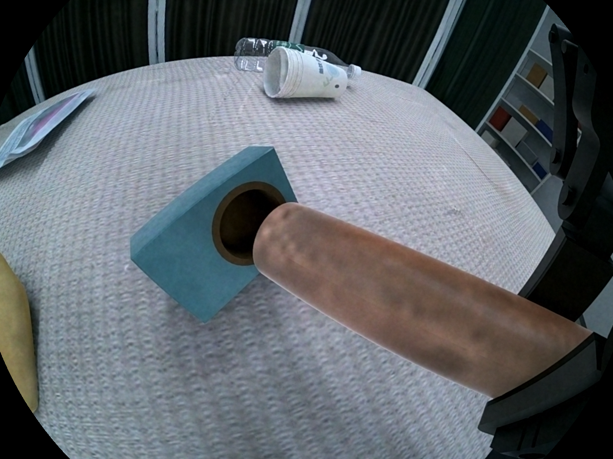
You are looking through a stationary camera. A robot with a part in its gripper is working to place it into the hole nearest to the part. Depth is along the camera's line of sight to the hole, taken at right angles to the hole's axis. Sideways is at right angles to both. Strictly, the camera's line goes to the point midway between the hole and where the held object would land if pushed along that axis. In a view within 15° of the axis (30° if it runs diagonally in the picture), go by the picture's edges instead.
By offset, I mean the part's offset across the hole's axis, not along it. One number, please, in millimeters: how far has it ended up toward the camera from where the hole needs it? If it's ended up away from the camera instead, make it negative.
-3 mm
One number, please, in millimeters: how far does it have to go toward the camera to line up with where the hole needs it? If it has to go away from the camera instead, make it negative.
+3 mm
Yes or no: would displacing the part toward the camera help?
Yes
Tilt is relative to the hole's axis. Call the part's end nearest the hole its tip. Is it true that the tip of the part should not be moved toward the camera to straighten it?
Yes
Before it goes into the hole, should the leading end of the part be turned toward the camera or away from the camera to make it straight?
away
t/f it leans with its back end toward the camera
false
